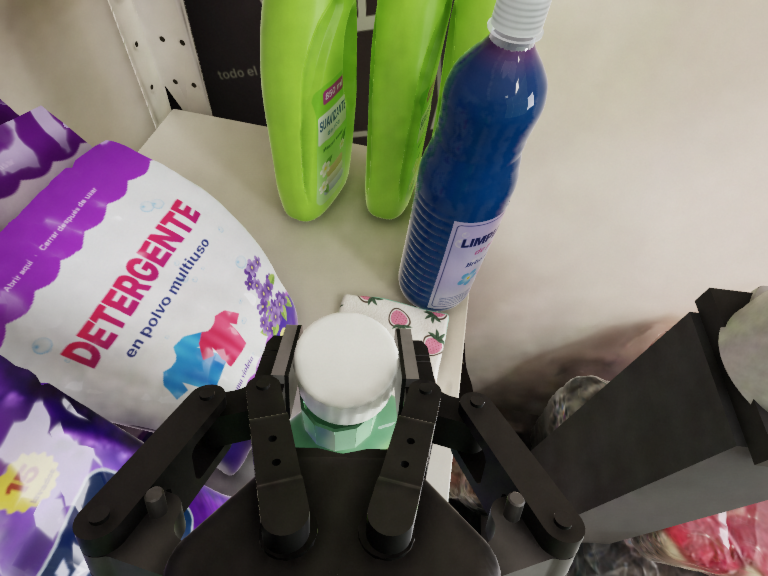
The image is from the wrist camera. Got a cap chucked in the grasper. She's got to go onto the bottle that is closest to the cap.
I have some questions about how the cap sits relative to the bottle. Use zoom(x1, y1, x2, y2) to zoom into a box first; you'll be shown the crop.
zoom(300, 300, 470, 470)
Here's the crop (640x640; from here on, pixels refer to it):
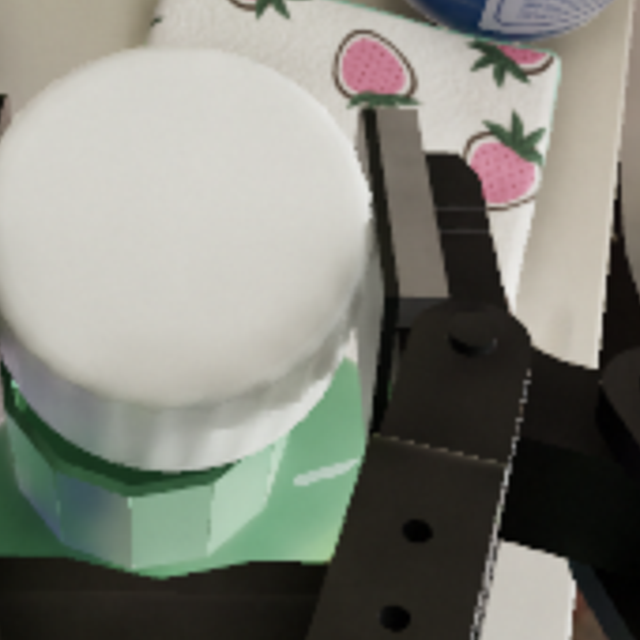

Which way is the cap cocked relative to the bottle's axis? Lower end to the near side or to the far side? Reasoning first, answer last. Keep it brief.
Lower end at [174, 300]
30 mm back along its center line: [178, 225]
If it were straight, that would be at [177, 184]
The difference has a component of 39.6 px to the near side
At about 8.33 px/mm, that's 39.6 / 8.33 = 4.8 mm
Its rear end leans asin(4.8 / 30) = 9° that way, so its lower end points to the far side
Final answer: far side

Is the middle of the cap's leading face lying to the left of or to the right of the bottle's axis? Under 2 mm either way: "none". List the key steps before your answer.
Lower end at [174, 300], bottle at [148, 346]
Gap along the axis ≈ 5.2 mm
Pushed straight on, it lands at [174, 317]
Its miss has a component of 25.4 px right
Scale that way ≈ 8.09 px/mm
Offset = 25.4 / 8.09 = 3.1 mm
Final answer: right

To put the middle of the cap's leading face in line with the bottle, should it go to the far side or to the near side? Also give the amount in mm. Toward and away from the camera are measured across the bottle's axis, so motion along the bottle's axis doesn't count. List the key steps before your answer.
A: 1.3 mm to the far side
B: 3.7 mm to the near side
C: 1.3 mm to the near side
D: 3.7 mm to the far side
Lower end at [174, 300], bottle at [148, 346]
Gap along the axis ≈ 5.2 mm
Pushed straight on, it lands at [174, 317]
Its miss has a component of 28.3 px to the far side
Scale that way ≈ 7.57 px/mm
Offset = 28.3 / 7.57 = 3.7 mm
Final answer: B

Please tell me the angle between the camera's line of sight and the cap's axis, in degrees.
15

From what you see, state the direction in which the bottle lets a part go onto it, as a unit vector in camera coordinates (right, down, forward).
[-0.08, 0.58, 0.81]

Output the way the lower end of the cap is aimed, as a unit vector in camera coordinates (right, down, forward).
[-0.08, 0.44, 0.89]
